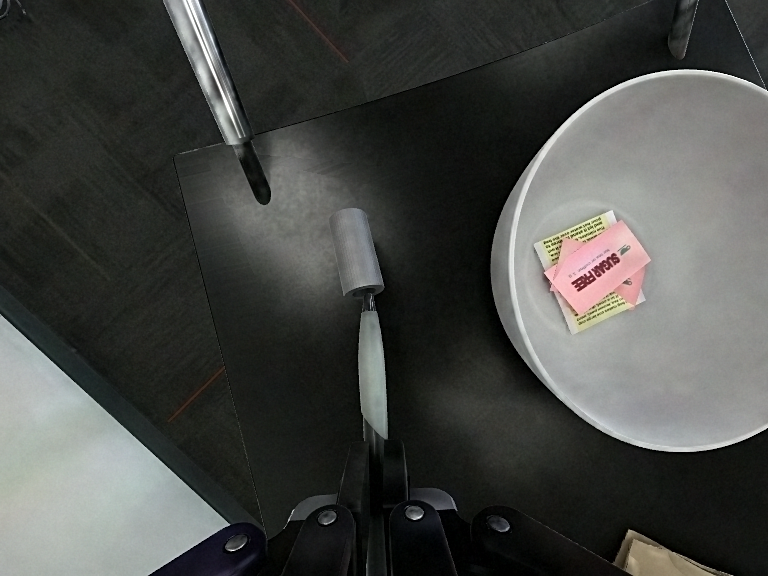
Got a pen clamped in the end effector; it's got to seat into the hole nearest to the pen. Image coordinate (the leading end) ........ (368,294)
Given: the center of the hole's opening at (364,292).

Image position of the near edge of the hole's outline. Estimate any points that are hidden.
(363,288)
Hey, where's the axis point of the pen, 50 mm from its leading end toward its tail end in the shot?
(374,416)
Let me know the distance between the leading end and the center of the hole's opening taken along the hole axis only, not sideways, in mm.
1 mm
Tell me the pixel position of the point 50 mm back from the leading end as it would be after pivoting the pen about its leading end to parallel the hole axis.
(396,413)
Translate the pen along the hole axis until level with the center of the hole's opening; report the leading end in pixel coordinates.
(367,291)
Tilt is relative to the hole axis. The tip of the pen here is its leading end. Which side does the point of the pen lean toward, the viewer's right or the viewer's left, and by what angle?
The viewer's right, 10°
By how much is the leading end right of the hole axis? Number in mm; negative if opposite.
2
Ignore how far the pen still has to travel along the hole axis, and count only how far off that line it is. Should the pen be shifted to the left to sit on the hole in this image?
Yes
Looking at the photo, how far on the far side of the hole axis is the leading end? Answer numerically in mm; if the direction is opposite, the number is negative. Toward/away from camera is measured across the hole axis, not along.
0
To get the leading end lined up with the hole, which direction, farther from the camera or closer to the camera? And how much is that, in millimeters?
0 mm
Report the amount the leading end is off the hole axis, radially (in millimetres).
2 mm
